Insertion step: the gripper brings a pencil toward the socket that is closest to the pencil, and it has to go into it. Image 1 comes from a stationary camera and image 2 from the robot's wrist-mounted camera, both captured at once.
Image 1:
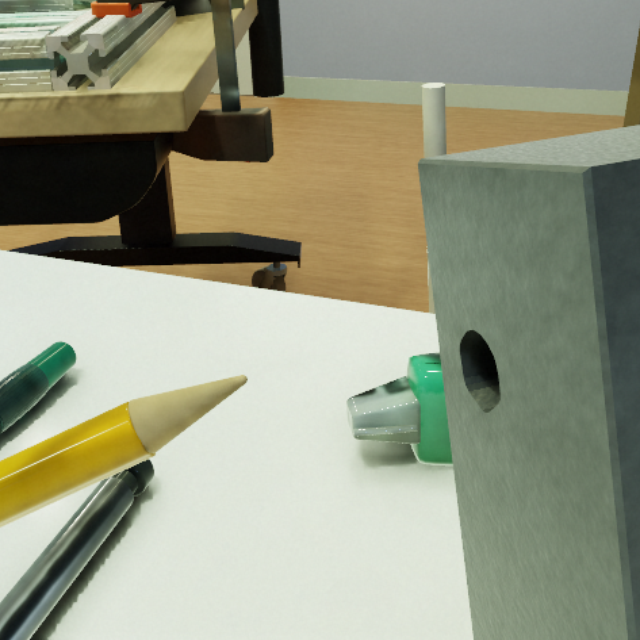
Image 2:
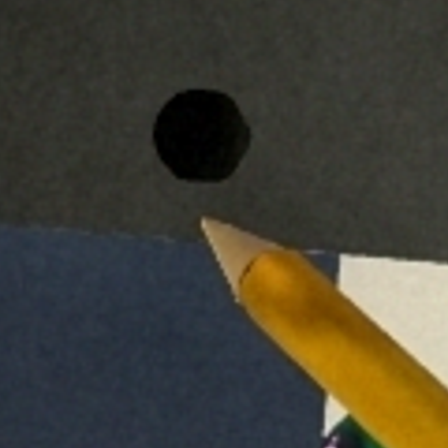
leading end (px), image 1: (247, 377)
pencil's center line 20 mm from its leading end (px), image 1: (95, 448)
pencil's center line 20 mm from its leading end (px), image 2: (304, 313)
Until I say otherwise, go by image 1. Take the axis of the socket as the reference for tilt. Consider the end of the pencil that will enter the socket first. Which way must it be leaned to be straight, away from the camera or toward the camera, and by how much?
Away from the camera, 19°
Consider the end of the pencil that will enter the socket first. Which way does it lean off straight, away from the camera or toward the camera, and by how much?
Toward the camera, 19°
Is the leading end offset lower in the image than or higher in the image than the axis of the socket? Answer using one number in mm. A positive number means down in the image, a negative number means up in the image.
-5.1
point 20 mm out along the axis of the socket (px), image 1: (324, 405)
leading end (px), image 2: (205, 220)
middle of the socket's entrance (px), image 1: (479, 371)
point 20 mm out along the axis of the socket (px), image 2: (236, 163)
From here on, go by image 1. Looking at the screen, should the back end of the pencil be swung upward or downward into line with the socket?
upward
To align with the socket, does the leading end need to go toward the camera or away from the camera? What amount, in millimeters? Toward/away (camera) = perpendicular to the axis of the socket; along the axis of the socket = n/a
3.5 mm toward
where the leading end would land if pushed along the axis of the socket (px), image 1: (458, 333)
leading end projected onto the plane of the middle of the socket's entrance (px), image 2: (162, 177)
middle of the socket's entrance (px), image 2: (202, 136)
